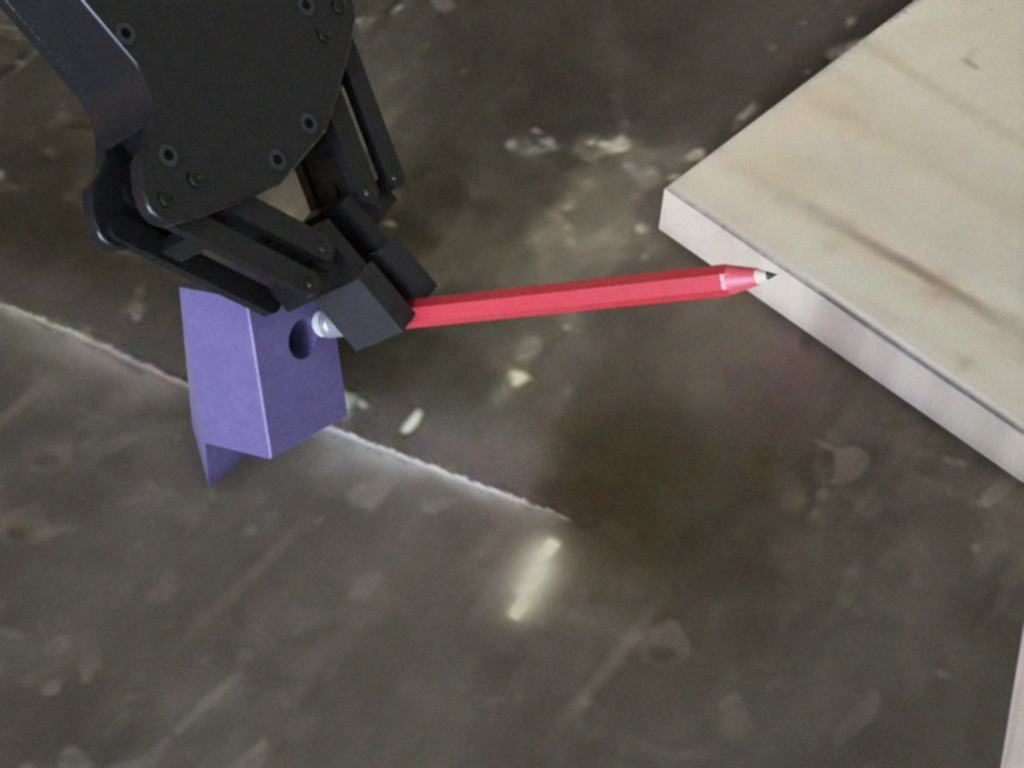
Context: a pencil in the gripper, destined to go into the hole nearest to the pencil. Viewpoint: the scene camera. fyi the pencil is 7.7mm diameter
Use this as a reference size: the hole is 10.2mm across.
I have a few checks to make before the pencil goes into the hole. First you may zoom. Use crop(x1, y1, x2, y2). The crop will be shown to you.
crop(240, 280, 370, 410)
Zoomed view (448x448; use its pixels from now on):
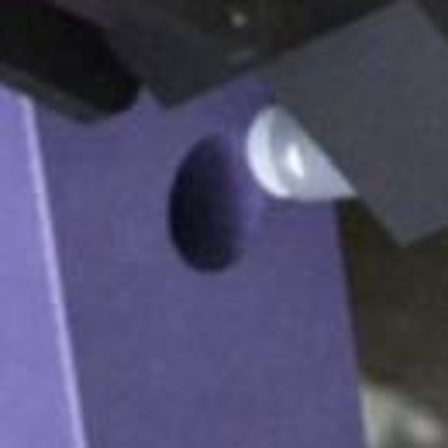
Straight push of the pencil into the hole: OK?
No. Swing the pencil's tail end 13° toward the bottom of the picture, pivoting on its leading end. Move the pencil 4 mm toward the bottom of the picture and 4 mm toward the viewer. Then slide it straight in.
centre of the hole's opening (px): x=217, y=202
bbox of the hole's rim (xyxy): [167, 131, 266, 273]
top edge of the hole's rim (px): x=231, y=131
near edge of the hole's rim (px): x=169, y=193
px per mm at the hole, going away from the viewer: 9.3
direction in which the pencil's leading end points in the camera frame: [-0.81, 0.07, 0.59]
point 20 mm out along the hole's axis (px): x=425, y=244
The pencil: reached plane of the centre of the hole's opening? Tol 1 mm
yes
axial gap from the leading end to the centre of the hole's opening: 1 mm
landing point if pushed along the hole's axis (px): x=263, y=149
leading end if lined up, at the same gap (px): x=224, y=204
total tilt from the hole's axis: 13°
